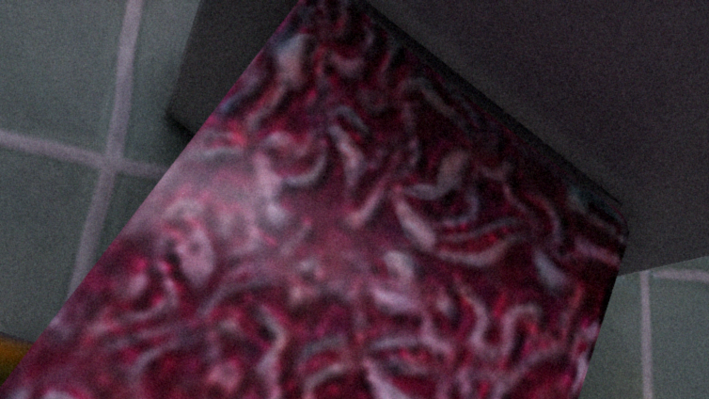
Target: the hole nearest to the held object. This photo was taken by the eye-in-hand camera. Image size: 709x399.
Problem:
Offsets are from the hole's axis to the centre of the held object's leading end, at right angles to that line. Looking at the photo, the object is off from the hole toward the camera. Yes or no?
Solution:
Yes

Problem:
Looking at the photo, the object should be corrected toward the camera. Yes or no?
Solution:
No

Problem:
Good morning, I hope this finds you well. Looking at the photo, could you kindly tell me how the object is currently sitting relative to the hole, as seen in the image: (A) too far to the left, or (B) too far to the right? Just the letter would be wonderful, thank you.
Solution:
B

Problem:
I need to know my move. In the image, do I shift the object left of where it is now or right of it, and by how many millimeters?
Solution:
Left of it, 2.4 mm

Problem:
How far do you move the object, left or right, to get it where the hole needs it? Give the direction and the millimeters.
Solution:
2.4 mm left
